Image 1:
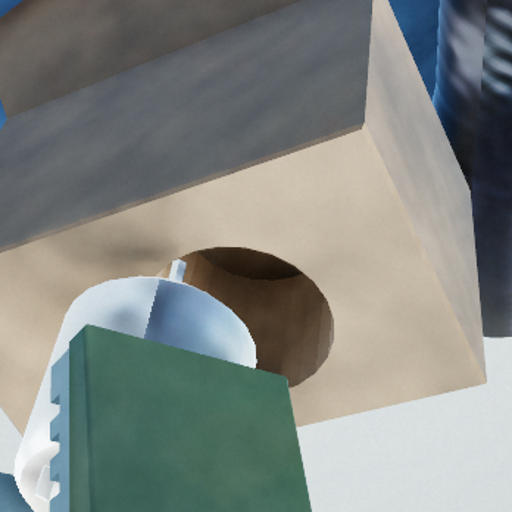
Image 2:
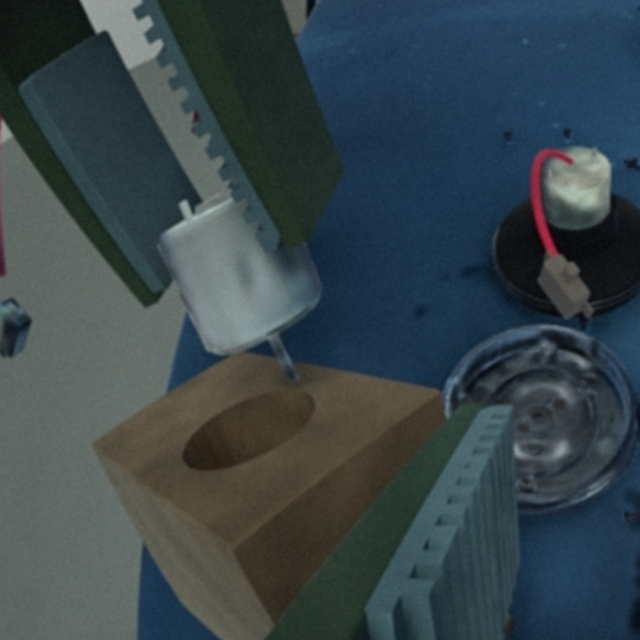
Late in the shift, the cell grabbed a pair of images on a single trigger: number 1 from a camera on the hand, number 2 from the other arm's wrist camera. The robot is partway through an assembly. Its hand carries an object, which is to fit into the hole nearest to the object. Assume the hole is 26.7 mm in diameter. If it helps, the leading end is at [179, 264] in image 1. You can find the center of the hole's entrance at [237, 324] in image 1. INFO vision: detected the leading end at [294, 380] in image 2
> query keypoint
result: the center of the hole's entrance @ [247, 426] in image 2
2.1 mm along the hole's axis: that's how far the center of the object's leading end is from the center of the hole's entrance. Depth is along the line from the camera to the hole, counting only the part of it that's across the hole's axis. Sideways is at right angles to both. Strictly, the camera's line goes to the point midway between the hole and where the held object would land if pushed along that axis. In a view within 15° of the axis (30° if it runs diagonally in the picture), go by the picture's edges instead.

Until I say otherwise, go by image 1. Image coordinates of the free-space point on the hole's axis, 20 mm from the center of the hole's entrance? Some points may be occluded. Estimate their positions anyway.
[215, 430]
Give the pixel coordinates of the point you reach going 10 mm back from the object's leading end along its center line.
[165, 321]
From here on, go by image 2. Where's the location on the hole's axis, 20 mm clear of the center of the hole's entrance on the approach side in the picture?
[210, 322]
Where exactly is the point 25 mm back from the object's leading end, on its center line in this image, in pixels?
[239, 261]
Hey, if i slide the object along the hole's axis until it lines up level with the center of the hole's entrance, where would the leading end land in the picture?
[297, 390]
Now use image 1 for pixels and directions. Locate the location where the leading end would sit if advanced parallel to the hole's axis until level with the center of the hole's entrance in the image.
[182, 255]
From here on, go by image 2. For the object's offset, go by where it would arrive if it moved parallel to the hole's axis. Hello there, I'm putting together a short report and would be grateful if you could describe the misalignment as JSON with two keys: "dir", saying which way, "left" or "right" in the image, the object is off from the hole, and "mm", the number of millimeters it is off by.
{"dir": "right", "mm": 11.2}
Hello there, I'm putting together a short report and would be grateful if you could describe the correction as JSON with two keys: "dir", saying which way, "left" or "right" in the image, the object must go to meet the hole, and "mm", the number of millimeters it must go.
{"dir": "left", "mm": 11.2}
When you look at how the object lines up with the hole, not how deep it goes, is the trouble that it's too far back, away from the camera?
Yes
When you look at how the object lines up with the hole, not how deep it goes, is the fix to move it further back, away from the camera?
No
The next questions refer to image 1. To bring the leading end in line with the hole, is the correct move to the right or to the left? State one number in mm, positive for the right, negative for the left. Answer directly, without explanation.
9.5
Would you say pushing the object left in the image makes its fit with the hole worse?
Yes
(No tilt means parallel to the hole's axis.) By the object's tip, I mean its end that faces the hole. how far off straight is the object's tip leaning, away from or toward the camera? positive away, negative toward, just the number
-8°
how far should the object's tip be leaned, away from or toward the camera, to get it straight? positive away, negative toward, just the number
+8°
